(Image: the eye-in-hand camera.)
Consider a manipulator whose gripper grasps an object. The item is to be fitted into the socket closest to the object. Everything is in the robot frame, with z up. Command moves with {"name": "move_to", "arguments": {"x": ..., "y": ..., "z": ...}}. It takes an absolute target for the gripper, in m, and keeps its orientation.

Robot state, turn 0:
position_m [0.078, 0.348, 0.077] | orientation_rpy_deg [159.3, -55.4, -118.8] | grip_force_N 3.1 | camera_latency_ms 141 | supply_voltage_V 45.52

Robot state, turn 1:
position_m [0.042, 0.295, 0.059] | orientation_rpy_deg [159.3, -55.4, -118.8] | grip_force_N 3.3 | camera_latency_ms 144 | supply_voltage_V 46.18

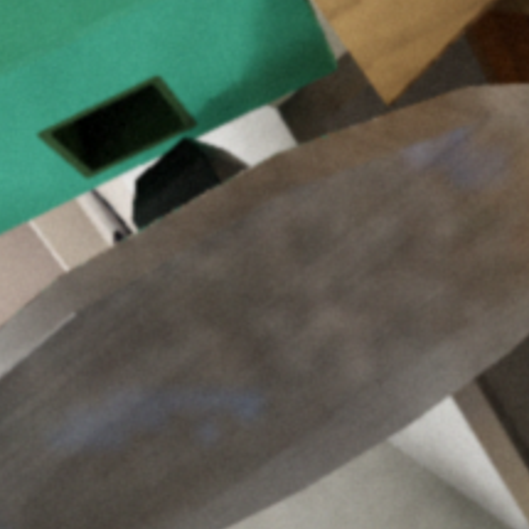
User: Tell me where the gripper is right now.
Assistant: [0.042, 0.295, 0.059]
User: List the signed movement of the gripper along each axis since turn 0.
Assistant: [-0.036, -0.053, -0.018]
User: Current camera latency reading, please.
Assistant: 144 ms
